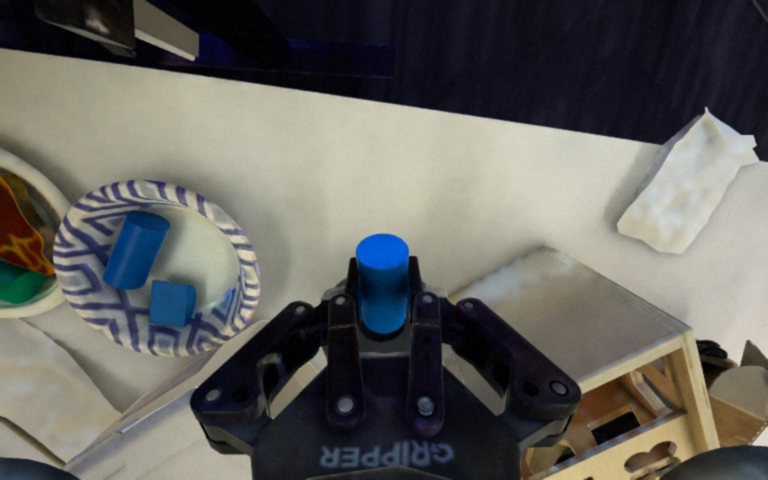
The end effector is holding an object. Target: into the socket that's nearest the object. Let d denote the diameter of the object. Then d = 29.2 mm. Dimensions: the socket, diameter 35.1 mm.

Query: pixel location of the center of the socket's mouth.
(381, 317)

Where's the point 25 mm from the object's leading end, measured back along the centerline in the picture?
(383, 290)

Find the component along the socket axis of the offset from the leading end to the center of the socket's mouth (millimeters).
11.3

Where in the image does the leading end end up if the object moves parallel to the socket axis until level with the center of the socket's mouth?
(384, 322)

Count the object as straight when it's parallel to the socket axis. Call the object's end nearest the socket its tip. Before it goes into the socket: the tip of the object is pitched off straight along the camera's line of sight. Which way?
Toward the lens

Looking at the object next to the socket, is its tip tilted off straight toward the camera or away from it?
Its tip is tilted off toward the camera.

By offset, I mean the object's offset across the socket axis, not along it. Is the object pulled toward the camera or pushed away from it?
pulled

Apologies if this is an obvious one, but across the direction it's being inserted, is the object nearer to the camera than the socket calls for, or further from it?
nearer
